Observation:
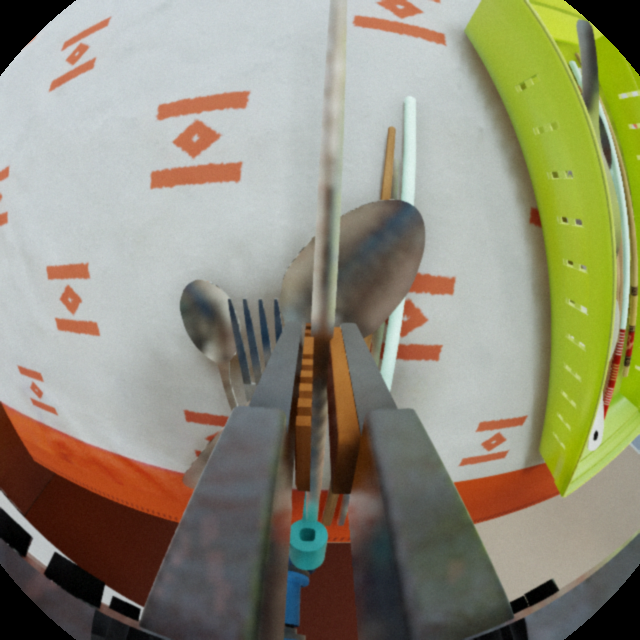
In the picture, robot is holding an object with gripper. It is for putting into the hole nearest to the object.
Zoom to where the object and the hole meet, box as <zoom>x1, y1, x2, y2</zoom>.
<zoom>240, 480, 340, 580</zoom>
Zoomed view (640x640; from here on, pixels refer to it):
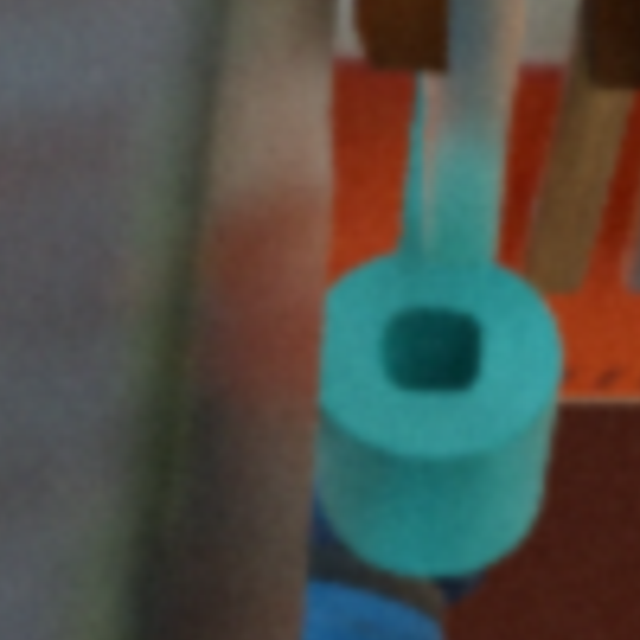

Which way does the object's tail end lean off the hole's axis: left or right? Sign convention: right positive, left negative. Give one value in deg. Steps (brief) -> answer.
Leading end at [460, 240]
20 mm back along its center line: [468, 118]
If it were straight, that would be at [466, 97]
The difference has a component of 2.3 px right
At about 16.0 px/mm, that's 2.3 / 16.0 = 0.1 mm
Its tail end leans asin(0.1 / 20) = 0° that way
Final answer: 0

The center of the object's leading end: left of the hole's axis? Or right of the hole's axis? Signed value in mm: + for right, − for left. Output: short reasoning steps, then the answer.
Leading end at [460, 240], hole at [432, 350]
Gap along the axis ≈ 5.4 mm
Pushed straight in, it lands at [458, 273]
Its miss has a component of 24.2 px right
Scale that way ≈ 14.0 px/mm
Offset = 24.2 / 14.0 = 1.7 mm
Final answer: 1.7

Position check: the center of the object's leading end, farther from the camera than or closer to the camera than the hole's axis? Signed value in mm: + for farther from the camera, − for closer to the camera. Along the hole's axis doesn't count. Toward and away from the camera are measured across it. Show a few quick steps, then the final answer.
Leading end at [460, 240], hole at [432, 350]
Gap along the axis ≈ 5.4 mm
Pushed straight in, it lands at [458, 273]
Its miss has a component of 77.6 px farther from the camera
Scale that way ≈ 11.38 px/mm
Offset = 77.6 / 11.38 = 6.8 mm
Final answer: 6.8

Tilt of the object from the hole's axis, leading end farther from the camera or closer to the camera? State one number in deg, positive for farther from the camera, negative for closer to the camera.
5
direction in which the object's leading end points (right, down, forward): [-0.05, 0.90, 0.42]
